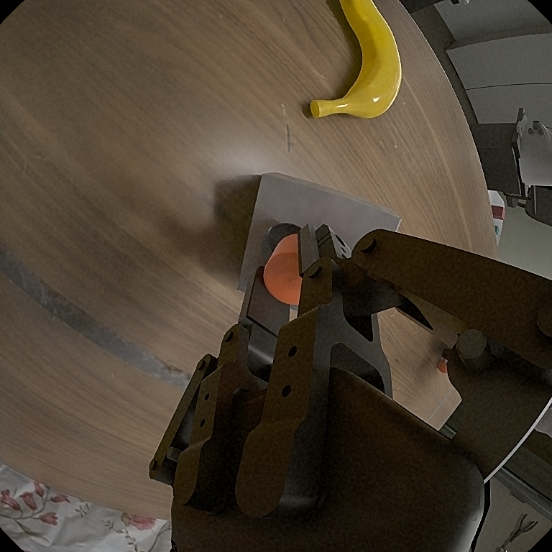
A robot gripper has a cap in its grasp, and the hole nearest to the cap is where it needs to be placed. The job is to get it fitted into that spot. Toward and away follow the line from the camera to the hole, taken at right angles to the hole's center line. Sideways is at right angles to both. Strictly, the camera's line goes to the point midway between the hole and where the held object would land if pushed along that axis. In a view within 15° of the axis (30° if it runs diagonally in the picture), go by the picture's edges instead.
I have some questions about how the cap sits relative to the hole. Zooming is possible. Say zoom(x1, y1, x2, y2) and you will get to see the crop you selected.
zoom(220, 180, 360, 320)
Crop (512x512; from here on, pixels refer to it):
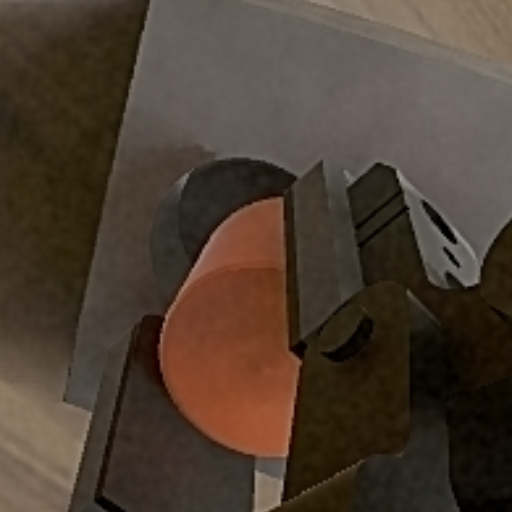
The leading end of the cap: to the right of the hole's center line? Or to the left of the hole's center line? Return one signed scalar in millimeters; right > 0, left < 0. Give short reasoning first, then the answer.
Leading end at (291, 288), hole at (243, 253)
Gap along the axis ≈ 2.9 mm
Pushed straight in, it lands at (295, 281)
Its miss has a component of 59.0 px right
Scale that way ≈ 6.9 px/mm
Offset = 59.0 / 6.9 = 8.6 mm
Answer: 8.6
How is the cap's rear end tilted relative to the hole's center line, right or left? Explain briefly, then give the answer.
Leading end at (291, 288)
20 mm back along its center line: (270, 350)
If it were straight, that would be at (264, 344)
The difference has a component of 7.6 px right
At about 8.12 px/mm, that's 7.6 / 8.12 = 0.9 mm
Its rear end leans asin(0.9 / 20) = 3° that way, so its leading end points left
Answer: Right
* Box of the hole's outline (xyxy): [149, 158, 340, 343]
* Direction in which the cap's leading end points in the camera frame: [0.22, -0.44, 0.87]
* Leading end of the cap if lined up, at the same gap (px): (238, 259)
